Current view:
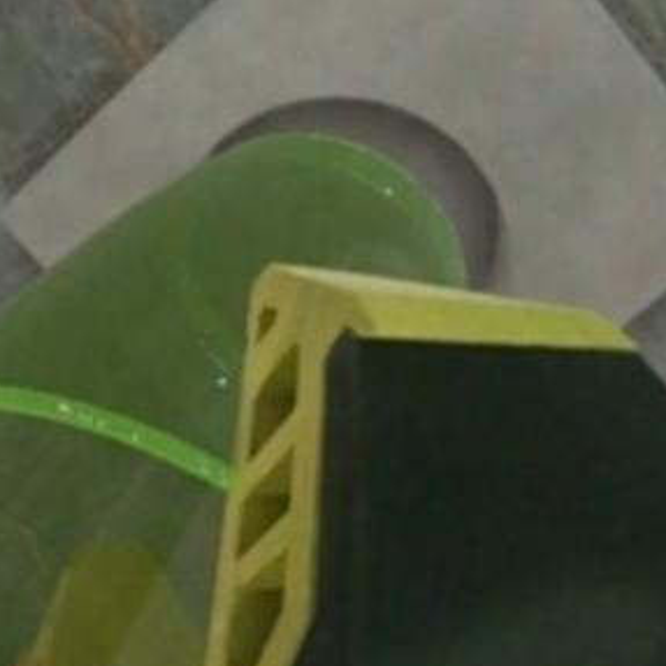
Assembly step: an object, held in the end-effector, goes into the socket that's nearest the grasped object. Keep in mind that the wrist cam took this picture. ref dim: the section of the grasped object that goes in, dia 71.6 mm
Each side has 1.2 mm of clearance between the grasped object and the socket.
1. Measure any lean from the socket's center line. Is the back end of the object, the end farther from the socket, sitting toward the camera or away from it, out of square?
Away from it
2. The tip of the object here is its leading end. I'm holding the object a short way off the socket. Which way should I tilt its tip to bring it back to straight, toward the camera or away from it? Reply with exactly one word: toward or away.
away
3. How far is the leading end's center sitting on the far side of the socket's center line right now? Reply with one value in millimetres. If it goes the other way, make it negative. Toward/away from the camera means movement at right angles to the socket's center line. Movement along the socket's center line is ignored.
-2
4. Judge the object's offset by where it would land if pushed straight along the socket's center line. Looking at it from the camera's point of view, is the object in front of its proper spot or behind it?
front
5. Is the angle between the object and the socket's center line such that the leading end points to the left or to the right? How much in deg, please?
right, 9°
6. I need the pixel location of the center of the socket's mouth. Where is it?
[337, 270]
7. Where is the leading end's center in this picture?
[316, 270]
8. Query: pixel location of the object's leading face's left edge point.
[176, 225]
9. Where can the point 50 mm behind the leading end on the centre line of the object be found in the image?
[226, 436]
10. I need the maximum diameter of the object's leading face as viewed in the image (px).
303 px
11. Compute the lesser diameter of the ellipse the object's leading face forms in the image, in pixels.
243 px
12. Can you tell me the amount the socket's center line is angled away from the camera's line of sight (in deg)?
20°
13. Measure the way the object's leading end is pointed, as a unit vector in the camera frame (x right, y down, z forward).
[0.35, -0.45, 0.82]
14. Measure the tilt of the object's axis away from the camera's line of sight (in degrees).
37°
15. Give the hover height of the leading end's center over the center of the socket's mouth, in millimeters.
9 mm
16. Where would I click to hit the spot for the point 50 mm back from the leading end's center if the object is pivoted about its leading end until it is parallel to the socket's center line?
[286, 381]
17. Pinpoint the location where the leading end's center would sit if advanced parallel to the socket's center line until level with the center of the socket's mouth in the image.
[319, 256]
